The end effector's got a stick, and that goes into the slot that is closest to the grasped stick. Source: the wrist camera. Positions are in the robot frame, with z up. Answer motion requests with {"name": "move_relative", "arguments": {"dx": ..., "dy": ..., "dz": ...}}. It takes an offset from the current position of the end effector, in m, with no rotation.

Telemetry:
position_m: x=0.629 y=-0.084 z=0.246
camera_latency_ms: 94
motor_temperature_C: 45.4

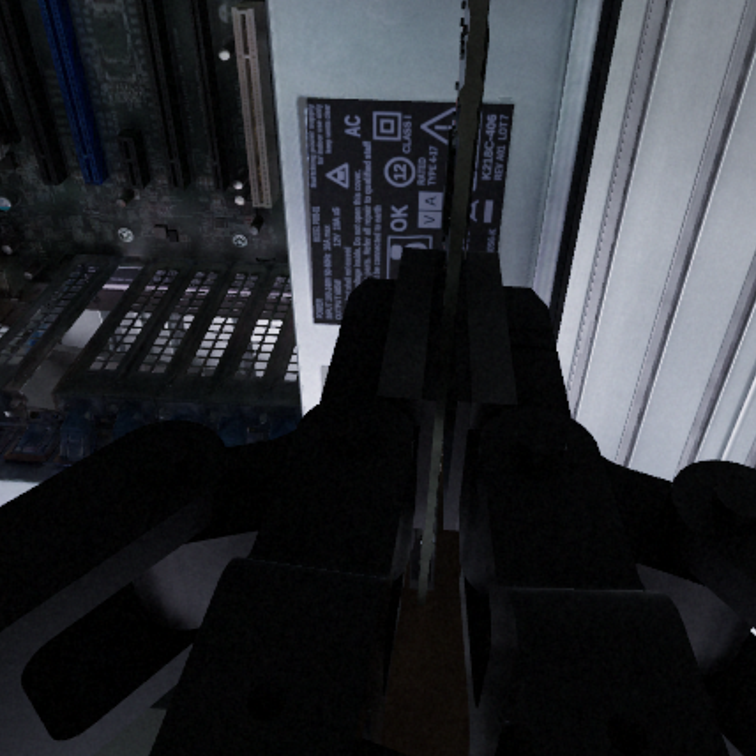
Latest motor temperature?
45.4 C
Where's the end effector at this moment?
x=0.629 y=-0.084 z=0.246
